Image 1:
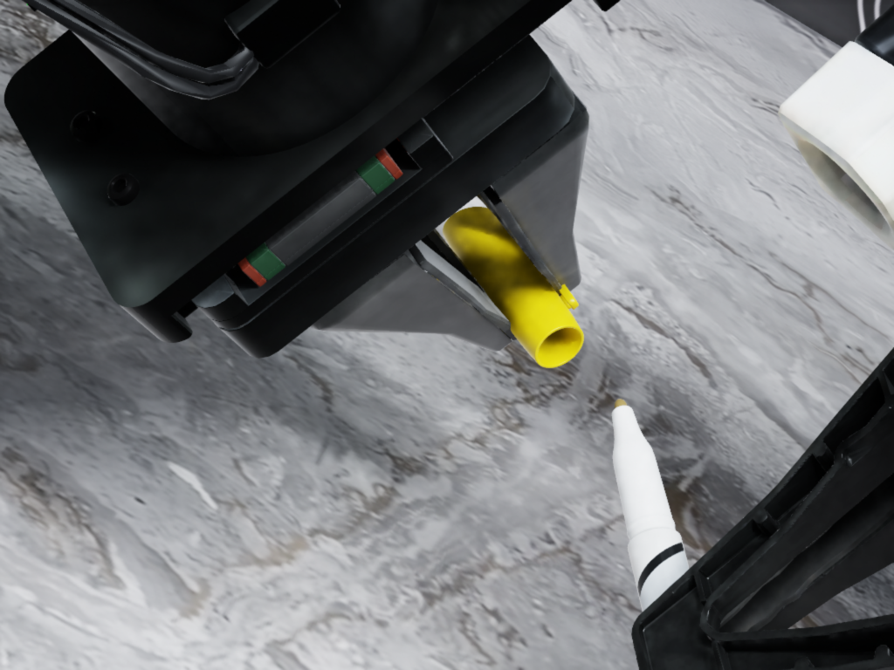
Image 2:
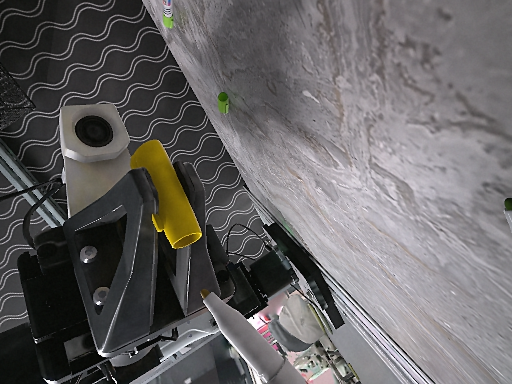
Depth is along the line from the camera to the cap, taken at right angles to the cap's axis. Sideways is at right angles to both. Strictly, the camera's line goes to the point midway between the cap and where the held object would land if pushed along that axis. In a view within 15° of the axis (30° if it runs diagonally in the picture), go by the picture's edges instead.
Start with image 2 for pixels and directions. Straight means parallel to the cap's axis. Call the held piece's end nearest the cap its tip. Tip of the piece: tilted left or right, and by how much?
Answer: Left by 17°
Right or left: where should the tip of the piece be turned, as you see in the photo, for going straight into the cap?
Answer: right
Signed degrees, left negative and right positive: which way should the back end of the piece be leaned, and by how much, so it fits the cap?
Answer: -17°
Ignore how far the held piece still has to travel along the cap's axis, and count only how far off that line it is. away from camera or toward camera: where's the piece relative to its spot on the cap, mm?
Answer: toward camera, 2.8 mm
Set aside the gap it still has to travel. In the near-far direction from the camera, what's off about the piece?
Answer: It's too near the camera.
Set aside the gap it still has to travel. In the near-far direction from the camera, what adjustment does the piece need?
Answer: Move it farther from the camera.
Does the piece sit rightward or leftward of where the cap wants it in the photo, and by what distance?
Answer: Leftward, 2.2 mm
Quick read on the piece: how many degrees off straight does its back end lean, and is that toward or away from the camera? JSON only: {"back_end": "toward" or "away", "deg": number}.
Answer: {"back_end": "away", "deg": 7}
